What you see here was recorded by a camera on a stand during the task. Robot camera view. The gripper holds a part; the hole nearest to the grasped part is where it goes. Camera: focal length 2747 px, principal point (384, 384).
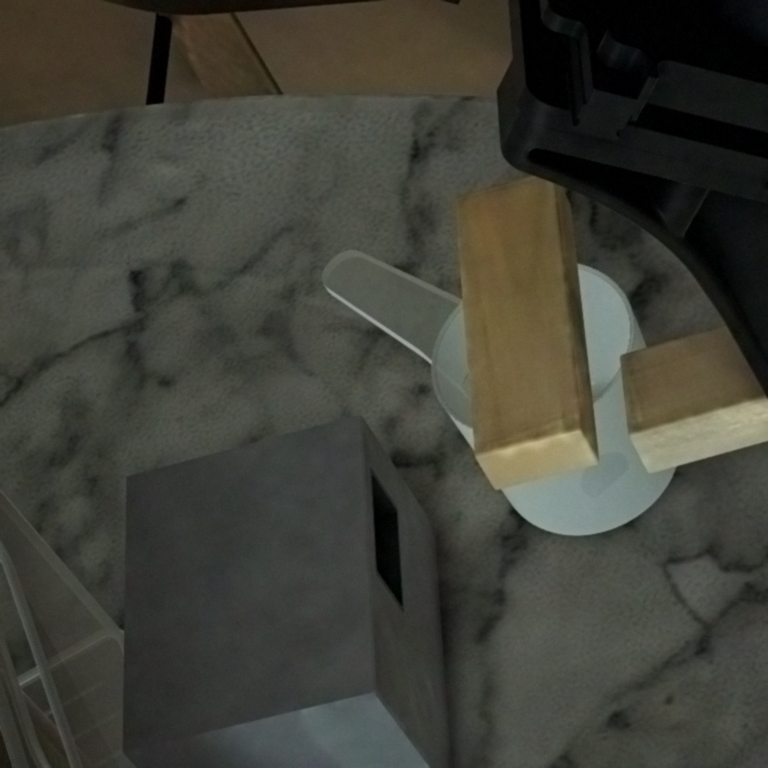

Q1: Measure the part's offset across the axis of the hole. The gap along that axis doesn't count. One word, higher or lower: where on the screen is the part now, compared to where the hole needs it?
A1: higher

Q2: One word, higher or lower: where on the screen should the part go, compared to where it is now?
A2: lower

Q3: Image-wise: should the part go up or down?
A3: Down

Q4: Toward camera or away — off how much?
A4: 6 mm toward the camera.

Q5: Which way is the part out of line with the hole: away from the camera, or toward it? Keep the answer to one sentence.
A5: It is out of line toward the camera.
